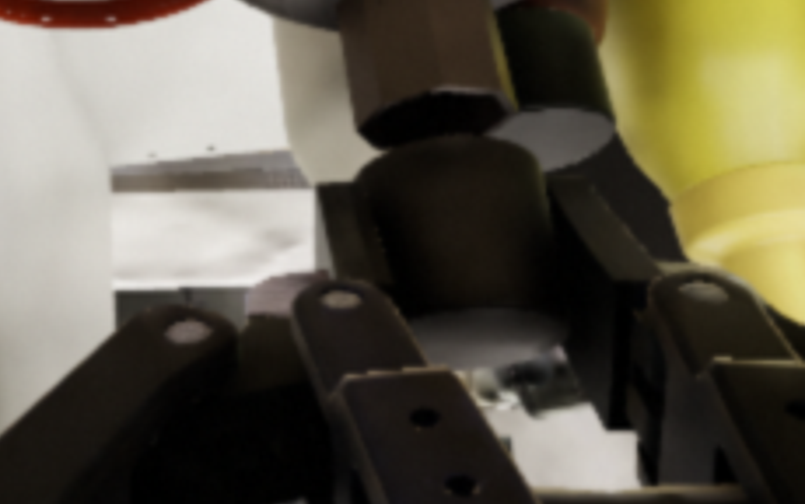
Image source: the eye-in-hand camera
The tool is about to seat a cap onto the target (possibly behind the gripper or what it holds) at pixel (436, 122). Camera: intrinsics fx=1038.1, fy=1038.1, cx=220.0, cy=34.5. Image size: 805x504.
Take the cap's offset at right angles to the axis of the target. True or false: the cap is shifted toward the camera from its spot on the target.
False
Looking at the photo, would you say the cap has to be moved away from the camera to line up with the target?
No
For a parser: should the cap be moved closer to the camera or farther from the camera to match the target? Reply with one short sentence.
It should be moved closer to the camera.
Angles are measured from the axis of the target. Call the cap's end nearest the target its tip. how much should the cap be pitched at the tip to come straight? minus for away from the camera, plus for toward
+6.7°
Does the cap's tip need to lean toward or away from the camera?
It needs to lean toward the camera.
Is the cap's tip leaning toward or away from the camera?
It's leaning away from the camera.
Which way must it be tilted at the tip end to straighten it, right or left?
left
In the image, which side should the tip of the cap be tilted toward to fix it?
Left
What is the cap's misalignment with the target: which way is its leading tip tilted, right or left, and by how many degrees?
Right, 2.7 degrees
